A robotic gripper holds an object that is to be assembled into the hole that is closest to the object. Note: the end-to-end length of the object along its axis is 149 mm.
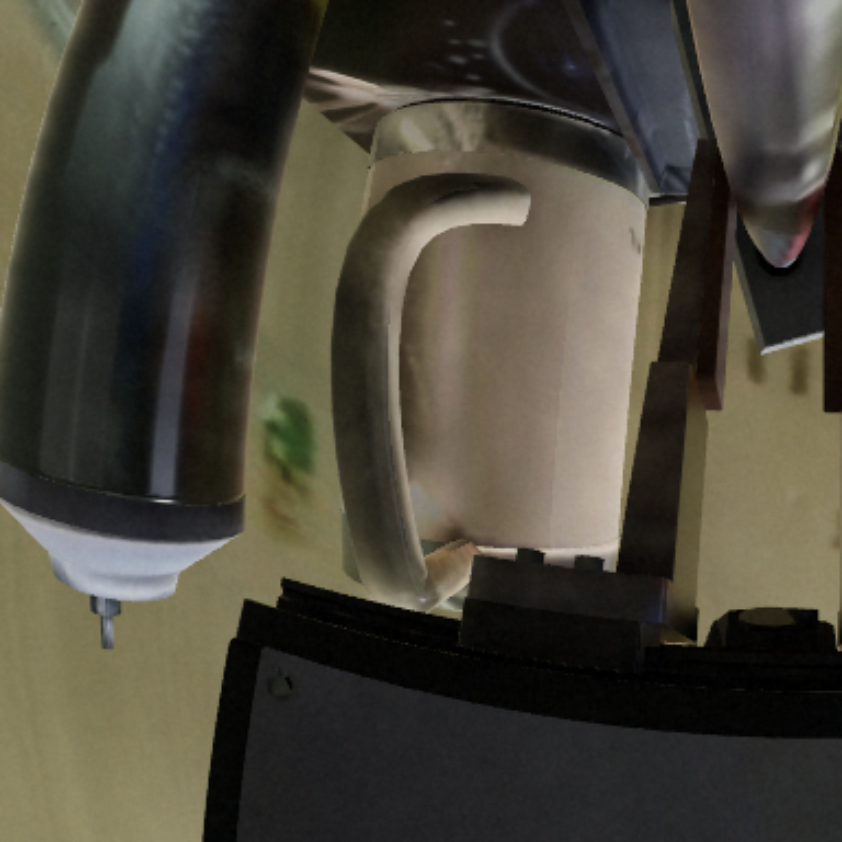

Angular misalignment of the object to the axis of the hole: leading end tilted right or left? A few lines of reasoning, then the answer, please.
Leading end at (780, 251)
50 mm back along its center line: (777, 178)
If it were straight, that would be at (810, 191)
The difference has a component of 32.4 px left
At about 5.52 px/mm, that's 32.4 / 5.52 = 5.9 mm
Its rear end leans asin(5.9 / 50) = 7° that way, so its leading end points right
Answer: Right
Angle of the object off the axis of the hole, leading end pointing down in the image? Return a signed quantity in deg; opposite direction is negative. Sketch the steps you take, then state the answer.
Leading end at (780, 251)
50 mm back along its center line: (777, 178)
If it were straight, that would be at (810, 191)
The difference has a component of 12.9 px up in the image
At about 5.31 px/mm, that's 12.9 / 5.31 = 2.4 mm
Its rear end leans asin(2.4 / 50) = 3° that way, so its leading end points down in the image
Answer: 3
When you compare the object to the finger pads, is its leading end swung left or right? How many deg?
1 degree left
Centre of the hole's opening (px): (779, 252)
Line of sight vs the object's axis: 15 degrees
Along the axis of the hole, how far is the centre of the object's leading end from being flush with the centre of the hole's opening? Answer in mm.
Can't tell exactly from nearly end-on: about 0 to 14 mm. A side view would help.
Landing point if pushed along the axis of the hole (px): (779, 254)
